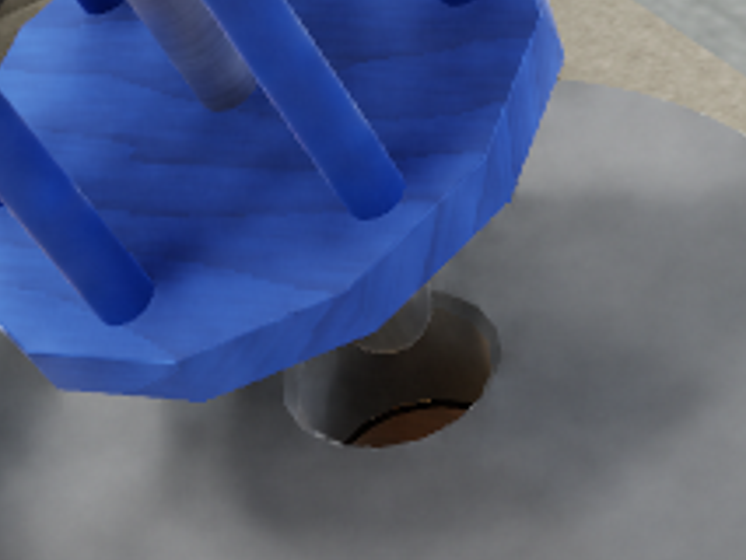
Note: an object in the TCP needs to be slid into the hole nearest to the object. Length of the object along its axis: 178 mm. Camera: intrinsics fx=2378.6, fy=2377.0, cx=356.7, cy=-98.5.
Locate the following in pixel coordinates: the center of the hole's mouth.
(391, 367)
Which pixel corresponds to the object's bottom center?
(403, 332)
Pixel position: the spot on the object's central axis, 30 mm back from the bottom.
(241, 102)
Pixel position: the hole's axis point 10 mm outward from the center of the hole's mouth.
(365, 276)
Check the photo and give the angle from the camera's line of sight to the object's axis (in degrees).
44 degrees
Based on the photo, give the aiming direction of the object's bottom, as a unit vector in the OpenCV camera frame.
[0.42, 0.69, 0.59]
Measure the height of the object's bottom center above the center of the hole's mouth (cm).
0.3 cm
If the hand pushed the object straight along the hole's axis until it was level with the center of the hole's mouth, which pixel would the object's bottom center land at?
(409, 355)
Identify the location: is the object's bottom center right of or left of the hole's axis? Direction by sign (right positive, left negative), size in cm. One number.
0.2
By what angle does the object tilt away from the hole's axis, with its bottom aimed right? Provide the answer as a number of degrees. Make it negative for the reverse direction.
14
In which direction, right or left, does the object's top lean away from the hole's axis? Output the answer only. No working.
Left
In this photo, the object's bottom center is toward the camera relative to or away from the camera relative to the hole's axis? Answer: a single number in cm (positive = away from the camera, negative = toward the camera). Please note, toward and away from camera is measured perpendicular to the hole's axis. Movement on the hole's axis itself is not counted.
0.1
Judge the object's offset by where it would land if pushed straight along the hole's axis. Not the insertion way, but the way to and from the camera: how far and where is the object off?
1 mm too far from the camera
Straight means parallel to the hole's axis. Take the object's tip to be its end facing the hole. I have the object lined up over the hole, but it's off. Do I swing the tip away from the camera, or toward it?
Toward the camera.
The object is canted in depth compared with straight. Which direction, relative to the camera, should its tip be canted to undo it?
Toward the camera
